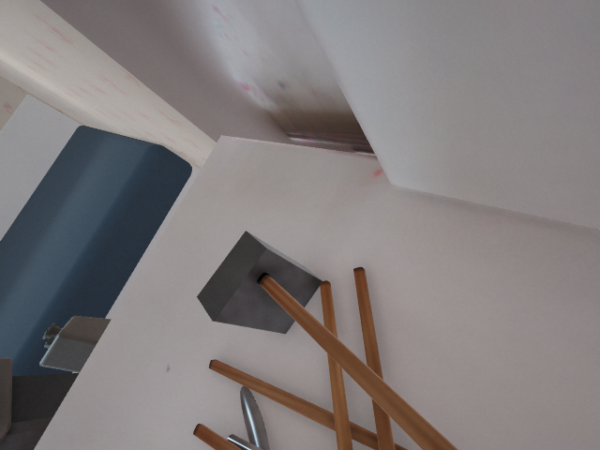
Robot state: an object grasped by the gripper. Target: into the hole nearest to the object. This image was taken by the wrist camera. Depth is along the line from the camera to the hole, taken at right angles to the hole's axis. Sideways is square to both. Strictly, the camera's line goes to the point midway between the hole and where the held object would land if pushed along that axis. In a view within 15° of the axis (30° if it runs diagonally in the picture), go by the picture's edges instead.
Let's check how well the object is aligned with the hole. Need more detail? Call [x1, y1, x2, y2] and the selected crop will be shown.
[230, 250, 330, 350]
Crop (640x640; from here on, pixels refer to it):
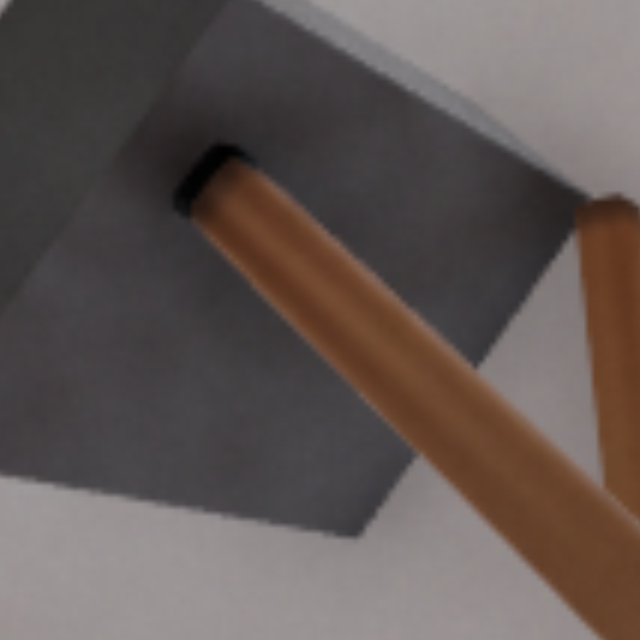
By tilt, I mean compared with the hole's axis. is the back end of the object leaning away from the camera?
no
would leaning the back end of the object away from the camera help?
yes
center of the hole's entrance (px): (214,184)
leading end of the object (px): (226,194)
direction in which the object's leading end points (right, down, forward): [-0.63, -0.37, 0.69]
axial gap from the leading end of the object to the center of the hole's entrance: 1.2 mm
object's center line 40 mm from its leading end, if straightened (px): (493,464)
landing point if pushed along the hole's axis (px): (219,187)
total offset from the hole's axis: 1.0 mm
